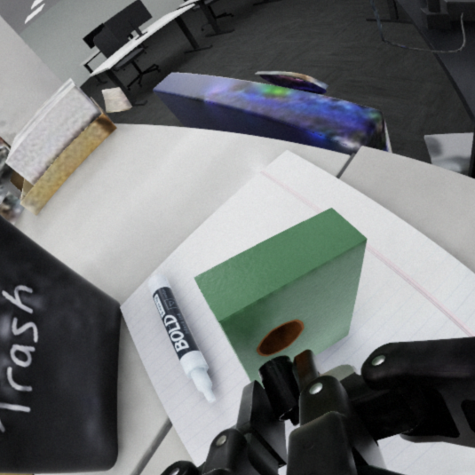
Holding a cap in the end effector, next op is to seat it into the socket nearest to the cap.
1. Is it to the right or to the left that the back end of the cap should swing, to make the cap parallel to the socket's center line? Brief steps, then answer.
Leading end at (273, 364)
20 mm back along its center line: (295, 405)
If it were straight, that would be at (299, 402)
The difference has a component of 4.7 px to the left
At about 2.48 px/mm, that's 4.7 / 2.48 = 1.9 mm
Its back end leans asin(1.9 / 20) = 5° that way, so its leading end points to the right
=> Right
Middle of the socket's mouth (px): (281, 338)
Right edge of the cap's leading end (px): (289, 356)
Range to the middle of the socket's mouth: 13.9 cm
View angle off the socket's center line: 66°
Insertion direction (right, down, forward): [-0.51, -0.67, 0.54]
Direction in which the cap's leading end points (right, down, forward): [-0.42, -0.71, 0.56]
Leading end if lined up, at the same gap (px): (291, 353)
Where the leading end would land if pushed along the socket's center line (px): (263, 349)
